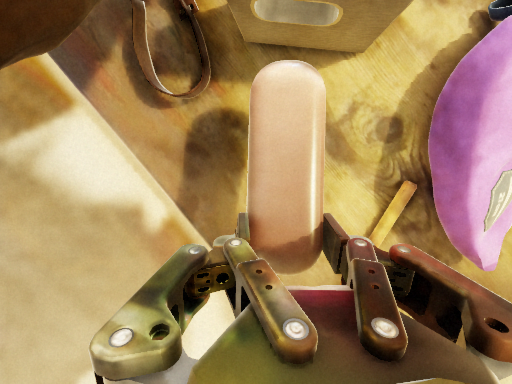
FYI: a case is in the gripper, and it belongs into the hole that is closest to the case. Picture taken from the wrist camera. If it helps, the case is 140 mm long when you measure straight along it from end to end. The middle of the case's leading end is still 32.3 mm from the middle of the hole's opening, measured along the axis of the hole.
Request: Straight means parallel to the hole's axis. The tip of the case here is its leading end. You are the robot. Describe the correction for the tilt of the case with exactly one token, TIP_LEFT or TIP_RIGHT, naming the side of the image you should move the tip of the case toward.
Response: TIP_RIGHT
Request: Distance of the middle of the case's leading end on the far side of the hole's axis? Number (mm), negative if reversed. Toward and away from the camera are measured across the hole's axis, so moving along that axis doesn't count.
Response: -1.9
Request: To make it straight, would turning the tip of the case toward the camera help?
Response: Yes
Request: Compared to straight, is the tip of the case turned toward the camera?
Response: No
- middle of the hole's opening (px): (295, 12)
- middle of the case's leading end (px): (288, 65)
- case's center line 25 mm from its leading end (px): (287, 101)
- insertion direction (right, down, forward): [0.12, -0.96, -0.23]
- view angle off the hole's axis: 68 degrees
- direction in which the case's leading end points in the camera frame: [0.03, -1.00, 0.03]
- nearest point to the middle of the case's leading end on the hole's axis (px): (288, 66)
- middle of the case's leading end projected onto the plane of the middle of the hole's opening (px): (295, 11)
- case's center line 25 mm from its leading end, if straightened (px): (282, 103)
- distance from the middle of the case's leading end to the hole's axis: 1.9 mm
